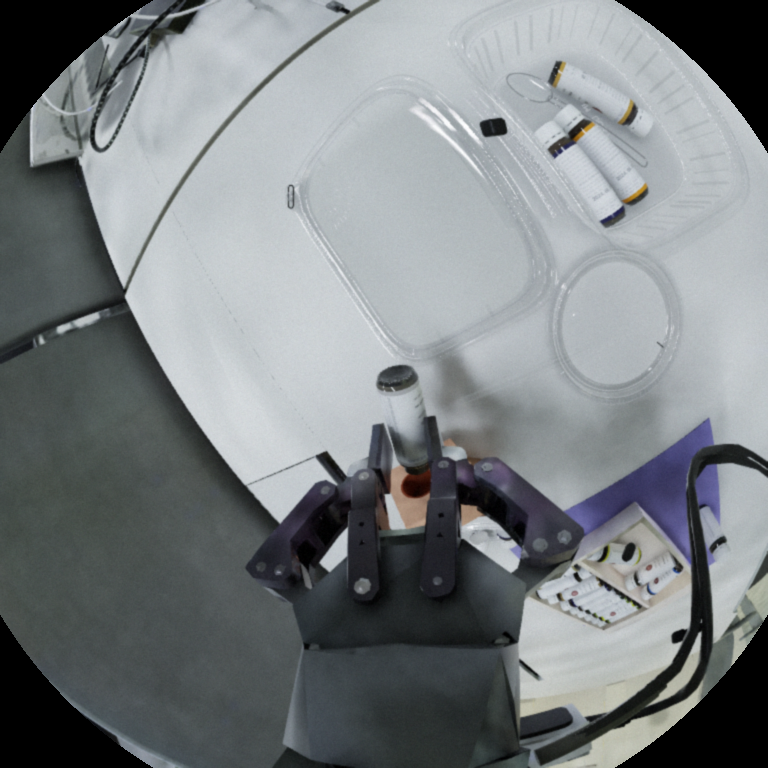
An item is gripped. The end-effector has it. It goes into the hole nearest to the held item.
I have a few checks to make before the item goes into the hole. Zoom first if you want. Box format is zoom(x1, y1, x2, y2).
zoom(330, 360, 540, 570)
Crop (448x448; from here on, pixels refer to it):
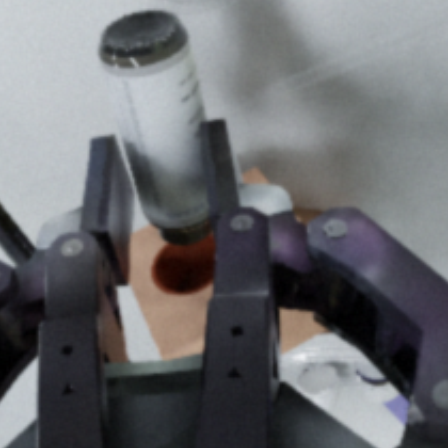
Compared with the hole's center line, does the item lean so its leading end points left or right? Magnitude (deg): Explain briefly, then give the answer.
Leading end at [186, 224]
50 mm back along its center line: [155, 93]
If it were straight, that would be at [126, 102]
The difference has a component of 29.8 px right
At about 3.73 px/mm, that's 29.8 / 3.73 = 8.0 mm
Its back end leans asin(8.0 / 50) = 9° that way, so its leading end points left
=> Left, 9°
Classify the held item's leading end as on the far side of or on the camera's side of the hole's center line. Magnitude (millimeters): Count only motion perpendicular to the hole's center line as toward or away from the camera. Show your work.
Leading end at [186, 224], hole at [189, 262]
Gap along the axis ≈ 25.2 mm
Pushed straight in, it lands at [209, 271]
Its miss has a component of 17.3 px towards the camera
Scale that way ≈ 2.13 px/mm
Offset = 17.3 / 2.13 = 8.1 mm
=> Camera's side, 8.1 mm
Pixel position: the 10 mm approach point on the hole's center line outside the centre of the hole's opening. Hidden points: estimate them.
[180, 244]
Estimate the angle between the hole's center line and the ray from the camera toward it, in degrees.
43°
